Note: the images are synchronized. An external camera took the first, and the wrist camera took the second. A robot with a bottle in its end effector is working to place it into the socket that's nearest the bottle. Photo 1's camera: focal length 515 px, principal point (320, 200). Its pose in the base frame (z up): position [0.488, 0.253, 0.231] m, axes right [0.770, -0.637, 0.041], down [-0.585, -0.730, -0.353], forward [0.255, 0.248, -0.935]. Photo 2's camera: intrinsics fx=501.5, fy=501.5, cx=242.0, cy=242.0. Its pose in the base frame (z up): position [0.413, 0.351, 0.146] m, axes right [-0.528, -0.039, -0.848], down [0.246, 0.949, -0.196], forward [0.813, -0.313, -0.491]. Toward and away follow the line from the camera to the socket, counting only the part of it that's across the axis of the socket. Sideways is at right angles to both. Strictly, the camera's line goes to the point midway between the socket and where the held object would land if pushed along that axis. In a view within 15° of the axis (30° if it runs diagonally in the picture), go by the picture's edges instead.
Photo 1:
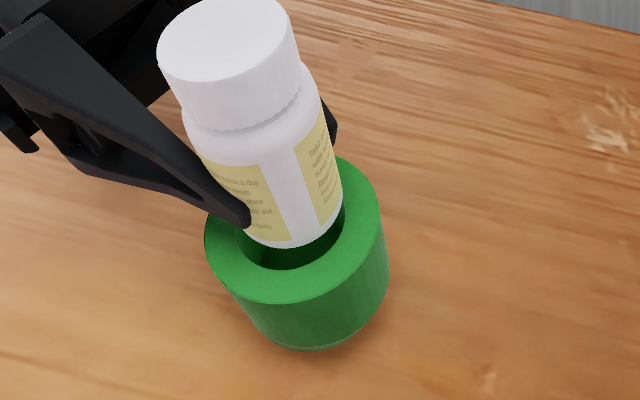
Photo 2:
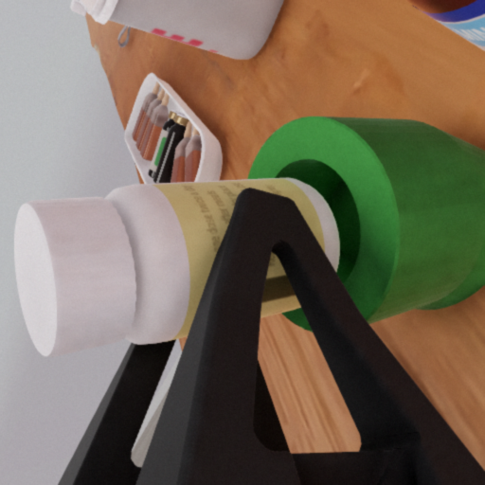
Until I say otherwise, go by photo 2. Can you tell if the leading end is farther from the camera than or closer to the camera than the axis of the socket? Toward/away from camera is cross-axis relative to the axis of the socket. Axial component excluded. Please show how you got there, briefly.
Photo 2: leading end at (297, 241), socket at (306, 227)
Photo 1: leading end at (291, 205), socket at (289, 219)
Let g be the gap along the axis, d the offset away from photo 2's camera, and s the offset downward in photo 2
s ≈ 3.6 mm
In photo 2 it looks 3.3 mm out along the axis: 0.72 g + 0.69 d - 0.01 s = 3.3
In photo 1 it looks 2.8 mm across the axis (right is positive): 0.99 d - 0.13 s = 2.8
Solving: g = 1.5 mm, d = 3.3 mm
Final answer: farther
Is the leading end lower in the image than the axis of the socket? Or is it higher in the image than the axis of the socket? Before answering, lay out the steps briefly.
Leading end at (297, 241), socket at (306, 227)
Gap along the axis ≈ 1.5 mm
Pushed straight in, it lands at (301, 241)
Its miss has a component of 12.0 px down in the image
Scale that way ≈ 3.38 px/mm
Offset = 12.0 / 3.38 = 3.6 mm
Final answer: lower
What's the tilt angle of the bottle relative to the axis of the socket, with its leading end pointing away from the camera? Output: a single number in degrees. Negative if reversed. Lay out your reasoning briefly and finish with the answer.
If it were straight, the bottle would be seen about 48° from end-on
It's seen about 48° from end-on
Its tail end leans 48 - 48 = 0°
Final answer: 0
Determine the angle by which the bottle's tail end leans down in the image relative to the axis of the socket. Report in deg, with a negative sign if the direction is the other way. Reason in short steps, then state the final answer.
Leading end at (297, 241)
50 mm back along its center line: (142, 264)
If it were straight, that would be at (143, 267)
The difference has a component of 3.6 px up in the image
At about 4.2 px/mm, that's 3.6 / 4.2 = 0.9 mm
Its tail end leans asin(0.9 / 50) = 1° that way, so its leading end points down in the image
Final answer: -1
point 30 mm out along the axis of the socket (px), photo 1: (265, 167)
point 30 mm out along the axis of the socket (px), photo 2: (222, 240)
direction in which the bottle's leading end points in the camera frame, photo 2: [0.81, -0.11, 0.58]
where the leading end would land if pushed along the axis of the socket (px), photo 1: (292, 207)
